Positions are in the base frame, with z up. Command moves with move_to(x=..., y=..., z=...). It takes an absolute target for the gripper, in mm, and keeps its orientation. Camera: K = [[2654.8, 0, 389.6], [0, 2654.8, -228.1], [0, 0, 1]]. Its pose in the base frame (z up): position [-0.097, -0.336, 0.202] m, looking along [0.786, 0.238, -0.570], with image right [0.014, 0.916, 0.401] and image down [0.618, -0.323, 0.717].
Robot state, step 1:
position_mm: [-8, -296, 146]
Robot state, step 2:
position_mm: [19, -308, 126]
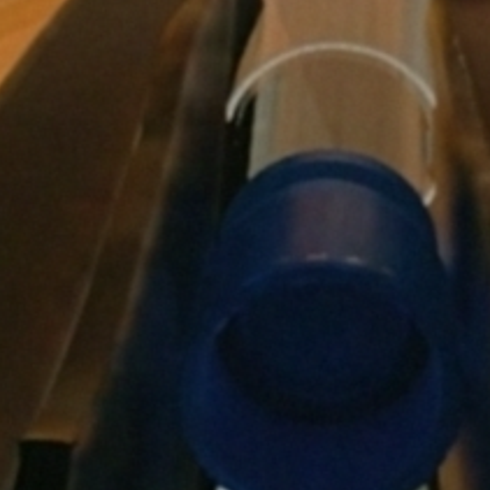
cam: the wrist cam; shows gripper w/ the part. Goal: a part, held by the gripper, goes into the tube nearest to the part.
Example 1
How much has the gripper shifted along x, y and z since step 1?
[27, -12, -20]

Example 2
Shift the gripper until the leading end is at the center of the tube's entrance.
move_to(x=21, y=-305, z=120)
